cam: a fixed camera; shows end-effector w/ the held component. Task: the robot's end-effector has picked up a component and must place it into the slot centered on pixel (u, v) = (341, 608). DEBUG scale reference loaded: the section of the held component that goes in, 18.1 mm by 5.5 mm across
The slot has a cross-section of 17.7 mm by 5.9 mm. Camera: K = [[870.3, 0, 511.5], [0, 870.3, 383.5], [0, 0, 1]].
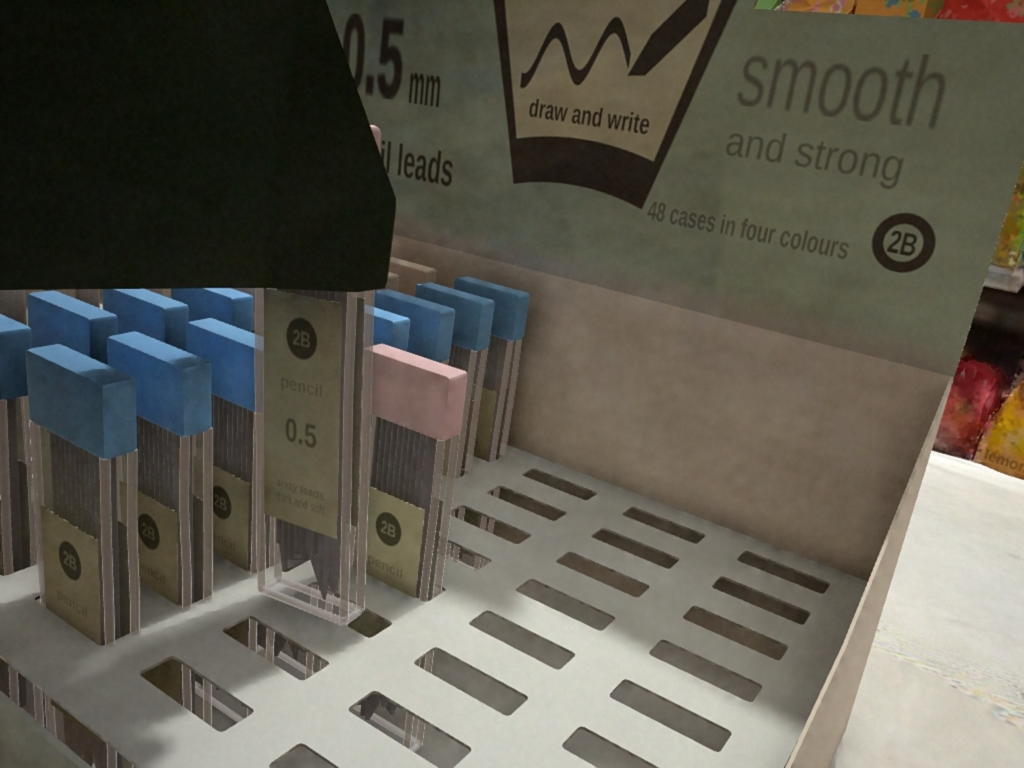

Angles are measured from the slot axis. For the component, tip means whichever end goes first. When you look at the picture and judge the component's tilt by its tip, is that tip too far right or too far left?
The tip is too far right.
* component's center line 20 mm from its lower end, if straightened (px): (317, 488)
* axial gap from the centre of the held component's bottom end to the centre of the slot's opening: 2.2 mm
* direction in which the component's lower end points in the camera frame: [-0.08, 0.96, 0.28]
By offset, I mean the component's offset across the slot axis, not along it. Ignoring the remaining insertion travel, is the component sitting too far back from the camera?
No.
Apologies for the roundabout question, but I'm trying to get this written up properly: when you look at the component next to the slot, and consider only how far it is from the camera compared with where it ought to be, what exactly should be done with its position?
Move it farther from the camera
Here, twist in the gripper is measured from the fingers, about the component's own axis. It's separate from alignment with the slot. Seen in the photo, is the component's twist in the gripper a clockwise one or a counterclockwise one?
It's a counterclockwise twist.
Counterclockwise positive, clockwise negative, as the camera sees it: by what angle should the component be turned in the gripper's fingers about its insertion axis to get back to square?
-3°
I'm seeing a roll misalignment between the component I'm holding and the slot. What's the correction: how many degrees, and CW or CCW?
5° CW
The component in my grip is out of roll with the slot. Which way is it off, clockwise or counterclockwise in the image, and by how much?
Counterclockwise, by 5°.
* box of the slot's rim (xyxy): [293, 582, 391, 637]
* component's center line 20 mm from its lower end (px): (311, 486)
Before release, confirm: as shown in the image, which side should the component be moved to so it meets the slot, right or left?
Right
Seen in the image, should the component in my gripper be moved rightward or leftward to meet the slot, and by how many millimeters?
Rightward, 5.0 mm
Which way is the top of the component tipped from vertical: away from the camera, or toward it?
away
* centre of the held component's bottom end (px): (310, 602)
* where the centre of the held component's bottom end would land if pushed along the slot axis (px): (309, 614)
